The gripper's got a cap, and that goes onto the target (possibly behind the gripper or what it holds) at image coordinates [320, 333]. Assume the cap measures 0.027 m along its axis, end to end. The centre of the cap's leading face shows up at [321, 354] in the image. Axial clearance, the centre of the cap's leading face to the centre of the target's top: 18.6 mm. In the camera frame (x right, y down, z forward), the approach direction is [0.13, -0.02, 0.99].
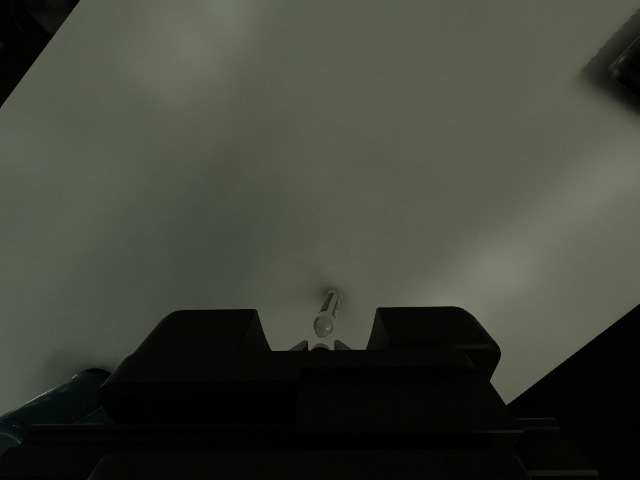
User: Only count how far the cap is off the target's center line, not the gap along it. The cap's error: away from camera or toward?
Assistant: Away from the camera.

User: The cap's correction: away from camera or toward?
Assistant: Toward the camera.
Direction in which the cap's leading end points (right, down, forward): [0.07, 0.21, 0.98]
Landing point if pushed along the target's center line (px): [324, 342]
